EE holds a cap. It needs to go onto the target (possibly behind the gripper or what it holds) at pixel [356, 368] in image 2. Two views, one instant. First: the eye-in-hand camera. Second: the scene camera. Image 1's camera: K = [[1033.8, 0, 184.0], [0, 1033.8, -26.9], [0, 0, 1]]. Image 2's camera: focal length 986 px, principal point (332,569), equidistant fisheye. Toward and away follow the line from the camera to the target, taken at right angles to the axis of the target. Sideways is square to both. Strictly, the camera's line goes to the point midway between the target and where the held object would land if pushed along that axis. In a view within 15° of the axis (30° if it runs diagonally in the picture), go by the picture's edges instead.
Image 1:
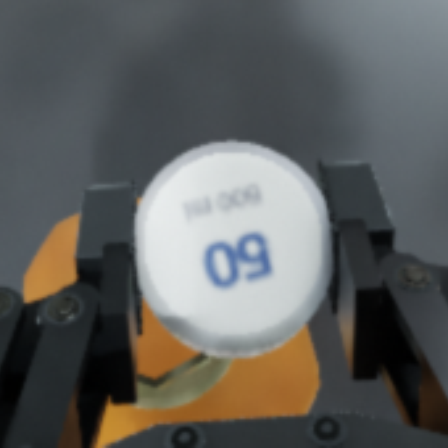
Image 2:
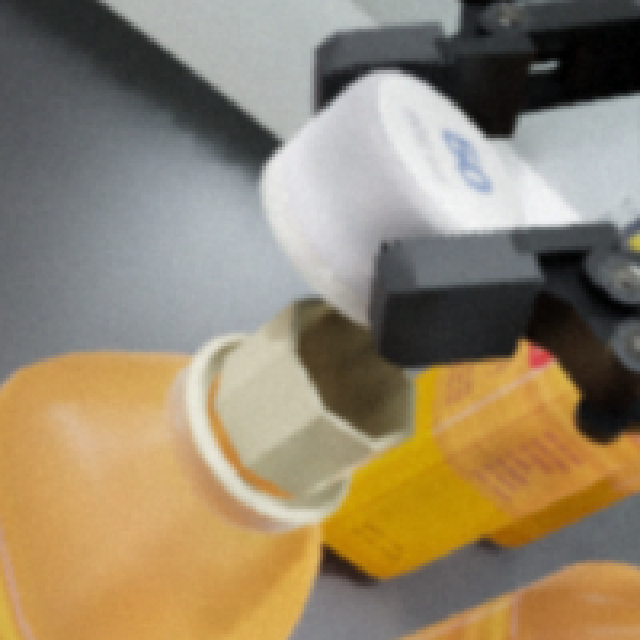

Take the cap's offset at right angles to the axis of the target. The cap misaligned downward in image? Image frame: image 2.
No
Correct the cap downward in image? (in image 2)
Yes
